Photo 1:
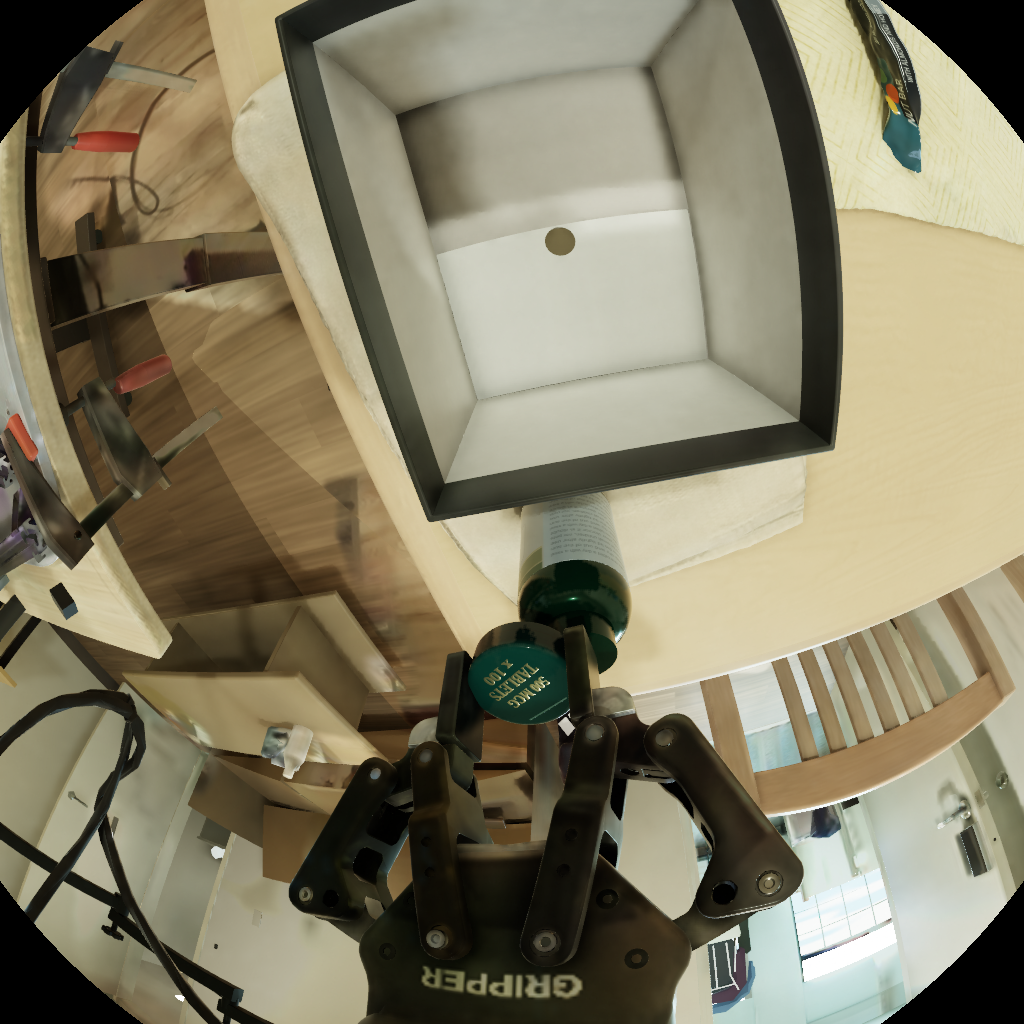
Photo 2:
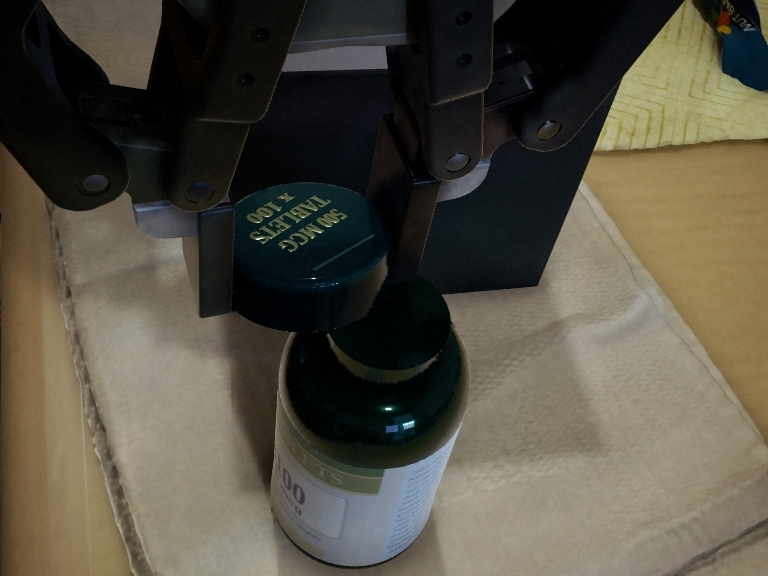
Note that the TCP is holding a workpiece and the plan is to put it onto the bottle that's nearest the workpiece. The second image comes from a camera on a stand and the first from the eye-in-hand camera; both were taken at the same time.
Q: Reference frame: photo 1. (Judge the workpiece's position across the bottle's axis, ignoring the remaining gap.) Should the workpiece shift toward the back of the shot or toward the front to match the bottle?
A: Toward the back
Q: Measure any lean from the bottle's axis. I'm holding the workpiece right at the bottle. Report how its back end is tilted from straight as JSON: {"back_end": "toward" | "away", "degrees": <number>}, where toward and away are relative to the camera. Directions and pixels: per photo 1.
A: {"back_end": "toward", "degrees": 13}
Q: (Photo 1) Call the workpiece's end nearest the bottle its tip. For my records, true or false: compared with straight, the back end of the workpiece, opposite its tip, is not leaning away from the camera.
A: True
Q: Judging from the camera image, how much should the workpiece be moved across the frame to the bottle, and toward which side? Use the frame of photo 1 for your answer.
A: 20.0 mm toward the right
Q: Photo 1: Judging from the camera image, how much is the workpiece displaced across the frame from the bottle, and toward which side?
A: 20.0 mm toward the left
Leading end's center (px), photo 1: [527, 664]
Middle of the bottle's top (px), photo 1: [579, 657]
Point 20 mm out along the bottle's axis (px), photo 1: [582, 699]
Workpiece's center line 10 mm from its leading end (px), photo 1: [523, 681]
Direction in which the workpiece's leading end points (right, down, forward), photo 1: [0.14, -0.34, 0.93]
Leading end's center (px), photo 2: [306, 276]
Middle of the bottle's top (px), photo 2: [388, 315]
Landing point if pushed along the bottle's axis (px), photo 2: [304, 293]
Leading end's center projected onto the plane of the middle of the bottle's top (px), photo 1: [527, 650]
